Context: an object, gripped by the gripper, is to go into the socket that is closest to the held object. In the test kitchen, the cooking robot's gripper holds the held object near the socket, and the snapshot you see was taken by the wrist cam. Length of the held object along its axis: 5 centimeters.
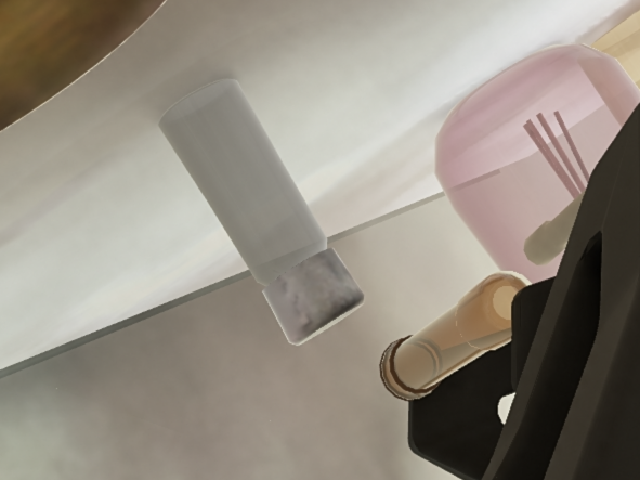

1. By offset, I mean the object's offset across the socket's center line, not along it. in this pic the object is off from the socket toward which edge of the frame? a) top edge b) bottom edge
b

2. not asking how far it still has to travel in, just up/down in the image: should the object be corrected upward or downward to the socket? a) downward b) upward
b
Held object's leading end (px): (538, 249)
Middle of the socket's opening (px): (508, 303)
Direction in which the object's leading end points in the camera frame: [-0.38, 0.46, 0.80]
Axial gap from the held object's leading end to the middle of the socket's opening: 24.6 mm
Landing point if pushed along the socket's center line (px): (474, 307)
